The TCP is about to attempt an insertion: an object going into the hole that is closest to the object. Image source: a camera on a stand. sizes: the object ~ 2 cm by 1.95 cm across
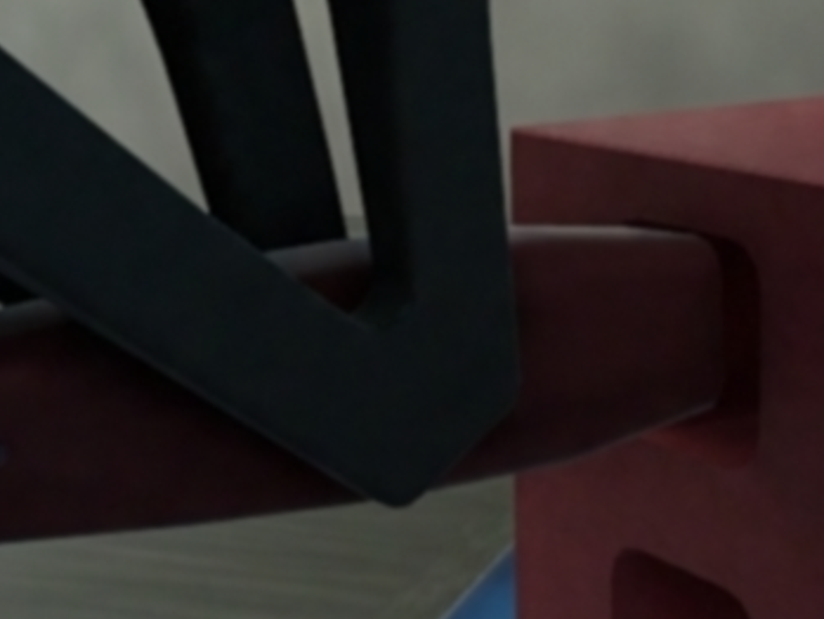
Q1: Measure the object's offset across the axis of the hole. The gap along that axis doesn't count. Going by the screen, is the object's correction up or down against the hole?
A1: The correction is down on the screen.
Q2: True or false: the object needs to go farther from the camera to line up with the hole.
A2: True
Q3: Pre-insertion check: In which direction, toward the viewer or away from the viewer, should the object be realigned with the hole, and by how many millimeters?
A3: Away from the viewer, 1.8 mm
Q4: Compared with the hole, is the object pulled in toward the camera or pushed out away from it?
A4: Pulled in
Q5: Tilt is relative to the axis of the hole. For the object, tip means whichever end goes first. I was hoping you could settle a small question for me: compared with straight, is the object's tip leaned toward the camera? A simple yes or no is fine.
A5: No
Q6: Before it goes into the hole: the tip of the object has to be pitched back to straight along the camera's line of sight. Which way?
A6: Toward the lens
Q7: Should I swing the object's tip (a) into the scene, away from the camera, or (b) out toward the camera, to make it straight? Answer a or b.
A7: b
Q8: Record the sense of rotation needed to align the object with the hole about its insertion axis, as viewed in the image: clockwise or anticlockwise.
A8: clockwise
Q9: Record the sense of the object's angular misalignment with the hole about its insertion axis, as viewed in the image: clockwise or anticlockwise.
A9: anticlockwise
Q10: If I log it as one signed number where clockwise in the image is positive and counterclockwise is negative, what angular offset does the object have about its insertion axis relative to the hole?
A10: -4°
